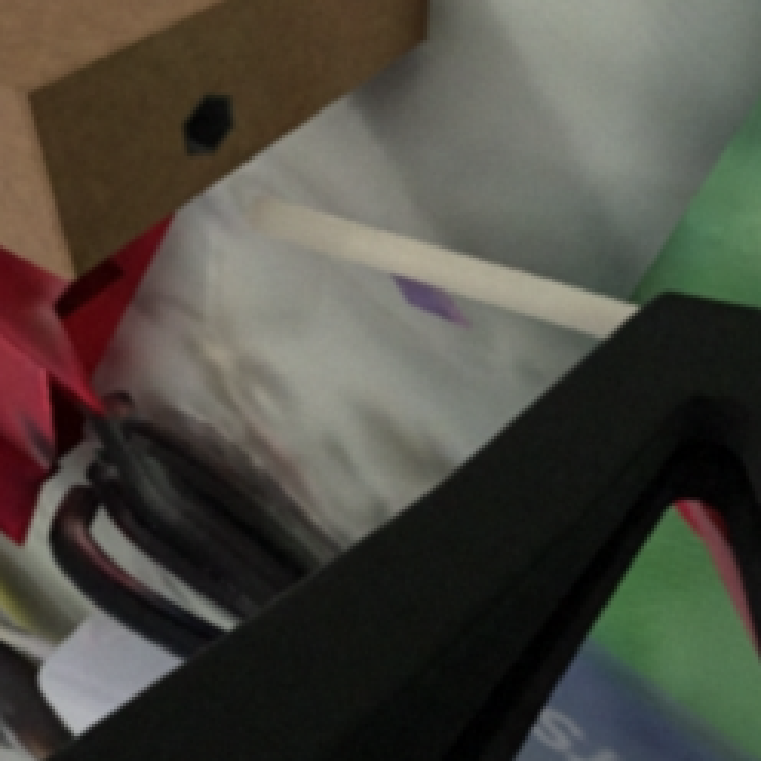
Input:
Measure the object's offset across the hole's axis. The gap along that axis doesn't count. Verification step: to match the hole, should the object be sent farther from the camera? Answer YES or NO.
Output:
NO
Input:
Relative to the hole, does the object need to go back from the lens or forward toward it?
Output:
Forward toward the lens, 12.8 mm.
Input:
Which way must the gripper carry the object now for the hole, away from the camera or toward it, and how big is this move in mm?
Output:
Toward the camera, 12.8 mm.
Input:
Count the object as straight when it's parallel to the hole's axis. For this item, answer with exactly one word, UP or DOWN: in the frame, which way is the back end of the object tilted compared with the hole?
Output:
UP
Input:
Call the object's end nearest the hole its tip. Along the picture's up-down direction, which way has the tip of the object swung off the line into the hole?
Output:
Downward
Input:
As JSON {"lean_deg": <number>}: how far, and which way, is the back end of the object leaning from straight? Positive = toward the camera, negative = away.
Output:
{"lean_deg": -2}
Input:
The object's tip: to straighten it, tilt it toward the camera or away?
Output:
Away, by 2°.
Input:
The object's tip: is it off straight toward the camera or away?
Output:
Toward, by 2°.
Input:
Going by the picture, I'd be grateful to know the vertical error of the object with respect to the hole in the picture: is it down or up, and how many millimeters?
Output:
Down, 6.5 mm
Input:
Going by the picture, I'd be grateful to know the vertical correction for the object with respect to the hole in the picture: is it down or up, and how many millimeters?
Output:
Up, 6.5 mm
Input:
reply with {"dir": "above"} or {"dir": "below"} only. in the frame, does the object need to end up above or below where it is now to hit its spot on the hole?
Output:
{"dir": "above"}
